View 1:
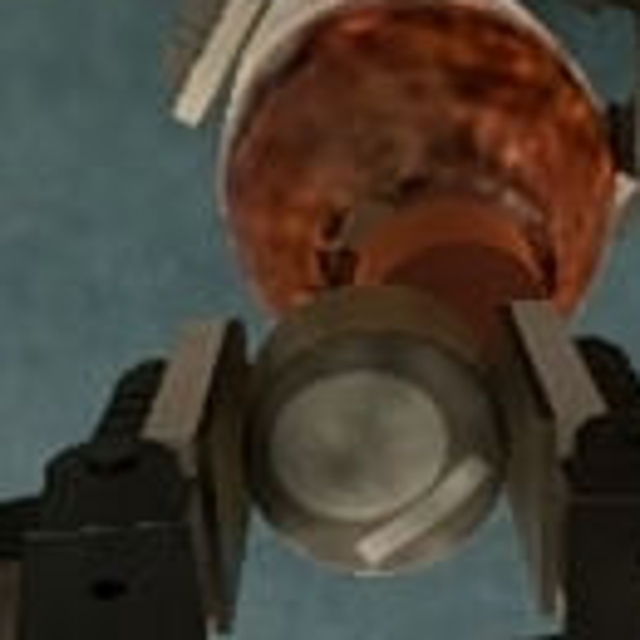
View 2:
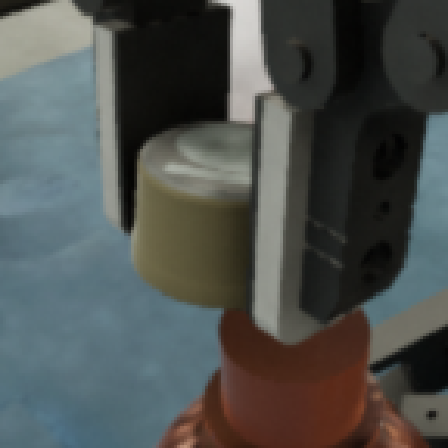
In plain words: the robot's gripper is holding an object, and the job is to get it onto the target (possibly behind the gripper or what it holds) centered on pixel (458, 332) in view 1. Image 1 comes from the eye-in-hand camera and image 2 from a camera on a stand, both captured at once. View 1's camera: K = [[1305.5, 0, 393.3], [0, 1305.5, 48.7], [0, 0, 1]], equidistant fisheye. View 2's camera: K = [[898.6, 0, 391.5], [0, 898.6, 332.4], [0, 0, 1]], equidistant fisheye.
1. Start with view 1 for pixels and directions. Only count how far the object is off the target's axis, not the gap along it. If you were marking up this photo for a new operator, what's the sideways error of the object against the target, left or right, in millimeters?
Left, 12.2 mm

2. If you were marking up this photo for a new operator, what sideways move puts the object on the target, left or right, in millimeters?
Right, 12.2 mm

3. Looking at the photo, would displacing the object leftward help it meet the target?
No

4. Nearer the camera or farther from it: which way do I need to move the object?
Nearer the camera.

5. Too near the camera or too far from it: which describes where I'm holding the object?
Too far from it.

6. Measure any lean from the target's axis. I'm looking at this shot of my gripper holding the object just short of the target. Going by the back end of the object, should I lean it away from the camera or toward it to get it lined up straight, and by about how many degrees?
Away from the camera, 8°

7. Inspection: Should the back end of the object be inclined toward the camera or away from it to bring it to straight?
The back end should be inclined 8° away from the camera.

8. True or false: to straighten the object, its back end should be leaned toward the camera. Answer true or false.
false
